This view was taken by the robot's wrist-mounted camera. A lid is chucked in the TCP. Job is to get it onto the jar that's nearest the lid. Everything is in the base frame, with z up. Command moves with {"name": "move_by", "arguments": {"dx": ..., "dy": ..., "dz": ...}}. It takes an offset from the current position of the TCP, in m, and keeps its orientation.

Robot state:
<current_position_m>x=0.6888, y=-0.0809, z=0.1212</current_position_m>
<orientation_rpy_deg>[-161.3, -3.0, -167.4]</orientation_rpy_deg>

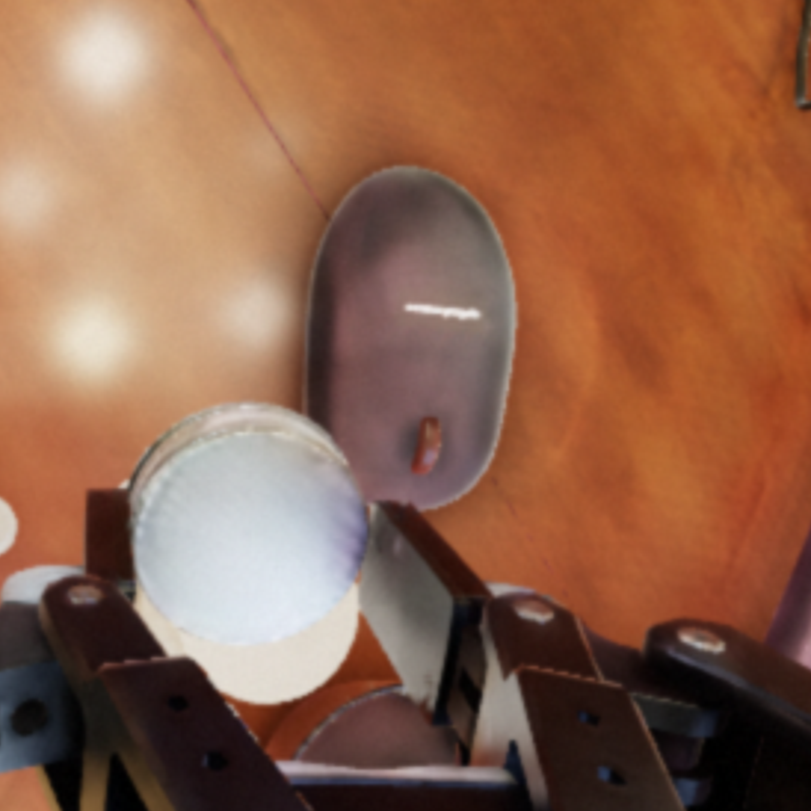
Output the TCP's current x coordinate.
0.6888 m
